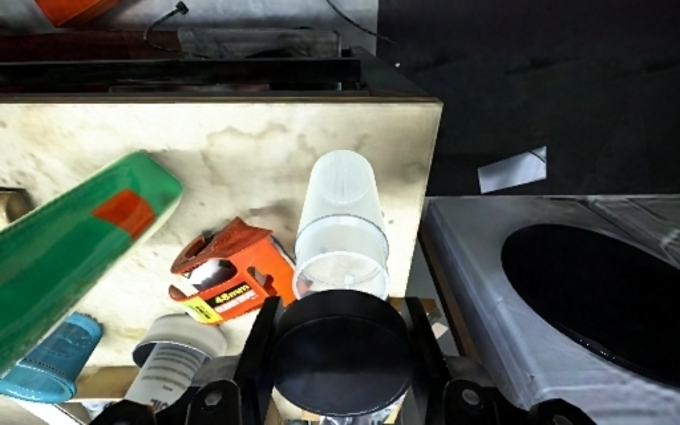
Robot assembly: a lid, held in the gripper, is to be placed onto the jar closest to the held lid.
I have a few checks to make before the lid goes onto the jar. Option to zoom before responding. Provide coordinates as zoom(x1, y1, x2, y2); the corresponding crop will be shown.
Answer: zoom(250, 215, 460, 425)
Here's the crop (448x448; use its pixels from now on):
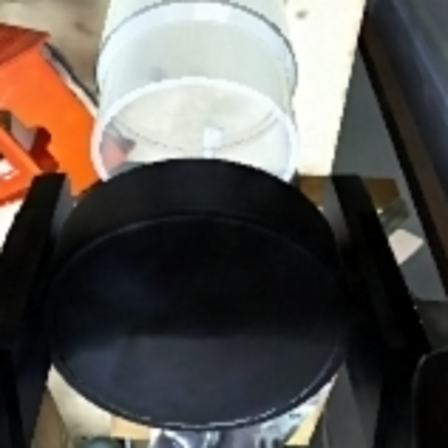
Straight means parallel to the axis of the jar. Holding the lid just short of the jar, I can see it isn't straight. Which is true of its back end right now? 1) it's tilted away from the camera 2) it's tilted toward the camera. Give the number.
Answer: 2
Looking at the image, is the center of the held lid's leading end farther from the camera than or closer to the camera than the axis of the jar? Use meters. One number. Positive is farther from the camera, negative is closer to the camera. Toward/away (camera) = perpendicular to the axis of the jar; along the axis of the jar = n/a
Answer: 0.009
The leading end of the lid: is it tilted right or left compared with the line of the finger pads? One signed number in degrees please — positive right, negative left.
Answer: 0.7
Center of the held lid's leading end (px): (196, 272)
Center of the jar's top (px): (195, 155)
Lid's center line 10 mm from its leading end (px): (196, 323)
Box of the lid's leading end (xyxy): [53, 156, 339, 368]
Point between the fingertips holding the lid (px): (196, 202)
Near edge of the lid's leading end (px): (197, 155)
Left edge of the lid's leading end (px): (54, 270)
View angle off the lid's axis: 48.1°
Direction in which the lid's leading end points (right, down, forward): [0.01, -0.38, 0.92]
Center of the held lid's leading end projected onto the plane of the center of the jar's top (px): (197, 186)
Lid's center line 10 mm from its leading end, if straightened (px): (195, 330)
